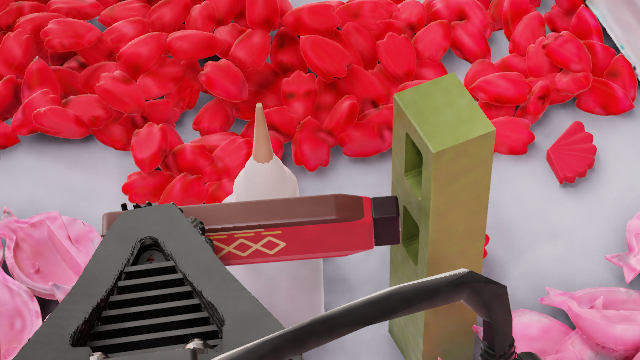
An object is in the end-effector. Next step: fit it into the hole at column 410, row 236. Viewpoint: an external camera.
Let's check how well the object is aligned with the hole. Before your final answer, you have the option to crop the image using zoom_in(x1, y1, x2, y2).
zoom_in(160, 0, 520, 360)
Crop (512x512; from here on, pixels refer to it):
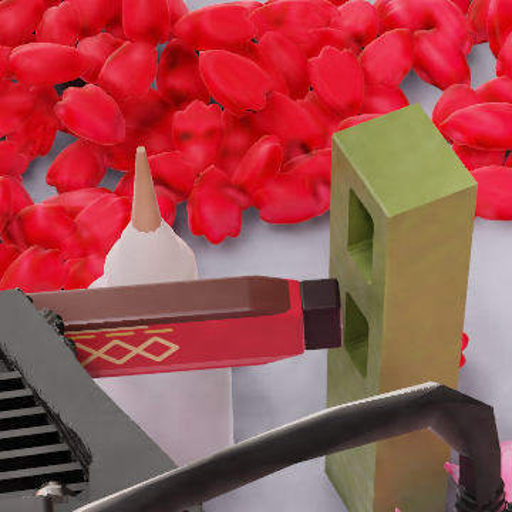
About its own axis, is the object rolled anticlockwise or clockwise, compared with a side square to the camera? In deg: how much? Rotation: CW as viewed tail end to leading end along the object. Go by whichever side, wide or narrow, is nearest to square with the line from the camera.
35° anticlockwise
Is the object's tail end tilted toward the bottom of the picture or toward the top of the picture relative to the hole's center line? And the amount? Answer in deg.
17° up
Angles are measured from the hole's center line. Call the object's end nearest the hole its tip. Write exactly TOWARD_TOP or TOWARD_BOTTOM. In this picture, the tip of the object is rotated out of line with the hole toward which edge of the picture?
TOWARD_BOTTOM
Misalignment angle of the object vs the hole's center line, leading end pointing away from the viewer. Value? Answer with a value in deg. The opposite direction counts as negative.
-15
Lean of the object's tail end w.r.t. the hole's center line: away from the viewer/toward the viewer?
away
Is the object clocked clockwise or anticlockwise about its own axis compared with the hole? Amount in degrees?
2° clockwise
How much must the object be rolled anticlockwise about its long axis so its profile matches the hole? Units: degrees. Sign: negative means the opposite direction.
2
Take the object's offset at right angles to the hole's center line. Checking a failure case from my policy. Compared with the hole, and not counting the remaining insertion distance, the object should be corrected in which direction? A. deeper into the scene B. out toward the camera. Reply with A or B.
A
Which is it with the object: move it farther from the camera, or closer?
Move it farther from the camera, 12 mm.
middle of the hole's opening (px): [356, 336]
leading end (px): [340, 312]
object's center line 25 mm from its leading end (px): [204, 323]
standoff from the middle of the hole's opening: 5 mm
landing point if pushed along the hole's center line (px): [364, 303]
